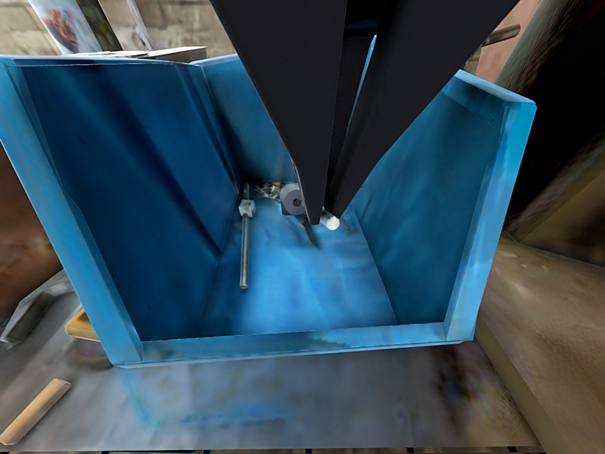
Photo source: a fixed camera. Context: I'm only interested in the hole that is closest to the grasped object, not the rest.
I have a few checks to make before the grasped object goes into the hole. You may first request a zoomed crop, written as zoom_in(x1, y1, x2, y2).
zoom_in(240, 140, 340, 240)
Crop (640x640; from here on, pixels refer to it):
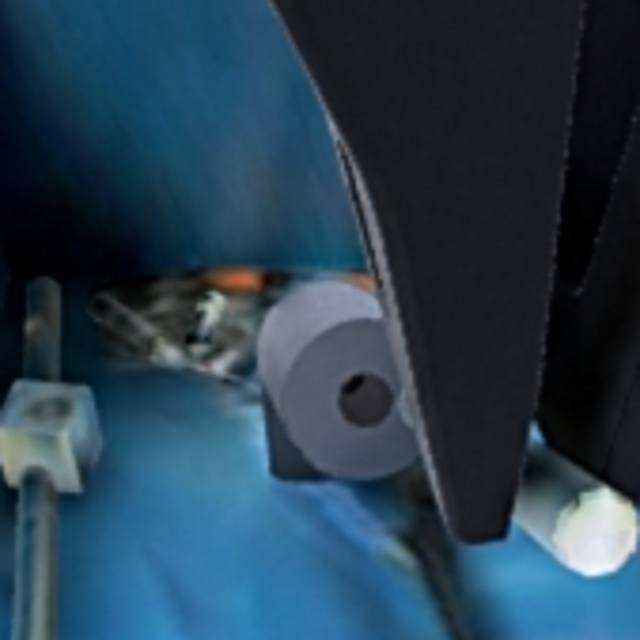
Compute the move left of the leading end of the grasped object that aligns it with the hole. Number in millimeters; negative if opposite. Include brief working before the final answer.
Leading end at (425, 401), hole at (365, 400)
Gap along the axis ≈ 25.2 mm
Pushed straight in, it lands at (374, 350)
Its miss has a component of 9.2 px right
Scale that way ≈ 8.94 px/mm
Offset = 9.2 / 8.94 = 1.0 mm
Answer: 1.0
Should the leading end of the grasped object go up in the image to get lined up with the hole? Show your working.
Leading end at (425, 401), hole at (365, 400)
Gap along the axis ≈ 25.2 mm
Pushed straight in, it lands at (374, 350)
Its miss has a component of 50.2 px up in the image
Scale that way ≈ 8.97 px/mm
Offset = 50.2 / 8.97 = 5.6 mm
Answer: No
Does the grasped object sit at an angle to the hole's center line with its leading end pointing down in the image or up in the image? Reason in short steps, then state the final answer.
Leading end at (425, 401)
30 mm back along its center line: (516, 471)
If it were straight, that would be at (520, 498)
The difference has a component of 27.1 px up in the image
At about 13.83 px/mm, that's 27.1 / 13.83 = 2.0 mm
Its back end leans asin(2.0 / 30) = 4° that way, so its leading end points down in the image
Answer: Down
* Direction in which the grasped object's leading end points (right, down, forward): [-0.19, -0.27, 0.94]
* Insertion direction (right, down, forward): [-0.20, -0.34, 0.92]
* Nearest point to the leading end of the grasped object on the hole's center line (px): (414, 461)
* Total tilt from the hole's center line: 4°
